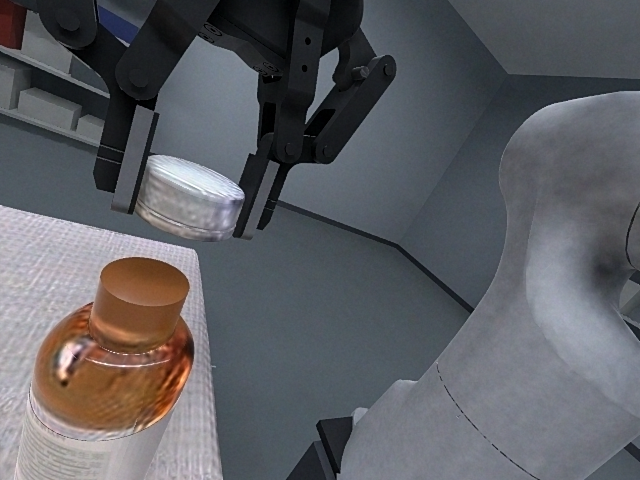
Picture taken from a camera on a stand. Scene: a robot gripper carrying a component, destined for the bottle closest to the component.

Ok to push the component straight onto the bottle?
No. Shift the component 5.3 mm left and 7.0 mm toward the camera. Then guide it straight on.
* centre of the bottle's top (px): (148, 279)
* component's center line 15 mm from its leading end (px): (197, 185)
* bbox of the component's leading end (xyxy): [131, 193, 232, 242]
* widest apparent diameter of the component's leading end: 106 px
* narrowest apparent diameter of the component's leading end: 38 px
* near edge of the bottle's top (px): (138, 305)
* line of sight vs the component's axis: 67 degrees
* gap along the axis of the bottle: 30.7 mm
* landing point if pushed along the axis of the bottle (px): (164, 273)
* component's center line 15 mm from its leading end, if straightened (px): (198, 185)
